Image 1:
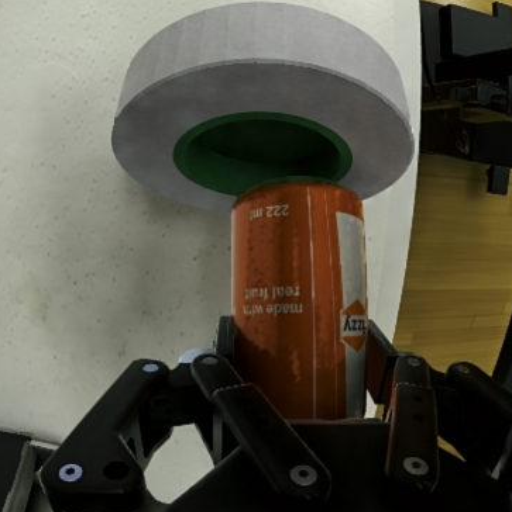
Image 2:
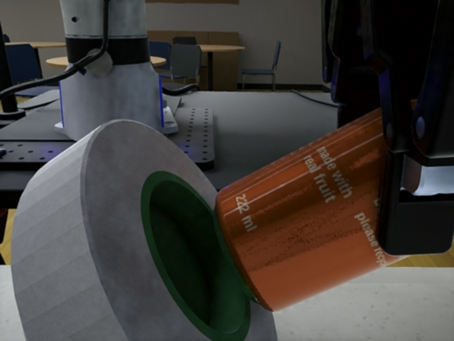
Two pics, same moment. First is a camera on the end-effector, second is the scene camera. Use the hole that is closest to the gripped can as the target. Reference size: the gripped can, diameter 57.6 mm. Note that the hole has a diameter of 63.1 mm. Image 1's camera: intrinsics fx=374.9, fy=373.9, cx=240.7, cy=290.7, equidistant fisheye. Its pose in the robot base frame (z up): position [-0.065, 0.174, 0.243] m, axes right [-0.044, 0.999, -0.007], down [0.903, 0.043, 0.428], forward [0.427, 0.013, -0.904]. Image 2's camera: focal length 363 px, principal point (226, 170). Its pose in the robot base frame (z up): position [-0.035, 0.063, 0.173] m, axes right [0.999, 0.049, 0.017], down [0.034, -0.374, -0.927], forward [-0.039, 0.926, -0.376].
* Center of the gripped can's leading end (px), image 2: (238, 252)
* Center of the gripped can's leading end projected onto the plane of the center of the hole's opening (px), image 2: (229, 257)
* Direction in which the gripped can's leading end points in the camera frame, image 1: [0.01, -1.00, 0.09]
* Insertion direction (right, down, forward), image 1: [0.04, -0.99, 0.16]
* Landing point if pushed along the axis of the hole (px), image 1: (297, 185)
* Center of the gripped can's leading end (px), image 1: (297, 195)
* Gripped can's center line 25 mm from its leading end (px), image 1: (298, 249)
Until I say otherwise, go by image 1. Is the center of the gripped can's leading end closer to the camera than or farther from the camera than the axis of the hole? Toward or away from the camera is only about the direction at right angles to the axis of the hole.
Farther
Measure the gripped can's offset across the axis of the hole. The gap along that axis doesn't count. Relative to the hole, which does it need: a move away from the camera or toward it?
toward
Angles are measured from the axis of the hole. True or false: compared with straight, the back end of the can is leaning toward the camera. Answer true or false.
false
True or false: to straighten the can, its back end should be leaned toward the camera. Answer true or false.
true
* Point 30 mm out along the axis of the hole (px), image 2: (268, 215)
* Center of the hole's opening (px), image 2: (202, 250)
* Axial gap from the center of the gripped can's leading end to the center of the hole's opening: 0.50 cm
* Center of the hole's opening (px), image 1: (262, 163)
